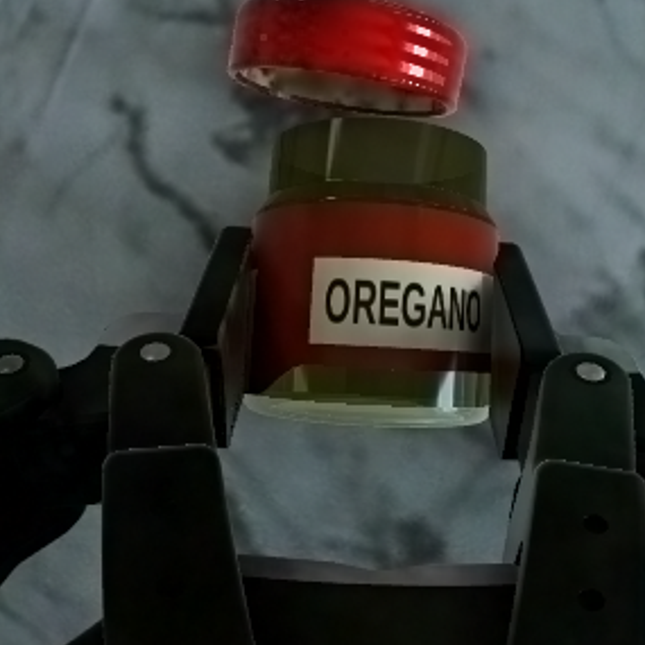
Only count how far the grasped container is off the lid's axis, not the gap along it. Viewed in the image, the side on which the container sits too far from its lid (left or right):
Right
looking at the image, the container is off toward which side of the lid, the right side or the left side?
the right side
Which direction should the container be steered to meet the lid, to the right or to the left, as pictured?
It should be steered to the left.
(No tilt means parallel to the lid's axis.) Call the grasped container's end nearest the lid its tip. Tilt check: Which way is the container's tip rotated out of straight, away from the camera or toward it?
The tip is rotated 13° away from the camera.
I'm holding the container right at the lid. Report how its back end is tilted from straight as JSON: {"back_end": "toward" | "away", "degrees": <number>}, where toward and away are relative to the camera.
{"back_end": "toward", "degrees": 13}
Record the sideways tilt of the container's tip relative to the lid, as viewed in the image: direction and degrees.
Left, 5°
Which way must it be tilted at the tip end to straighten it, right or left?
right
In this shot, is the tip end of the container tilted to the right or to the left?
It's tilted to the left.
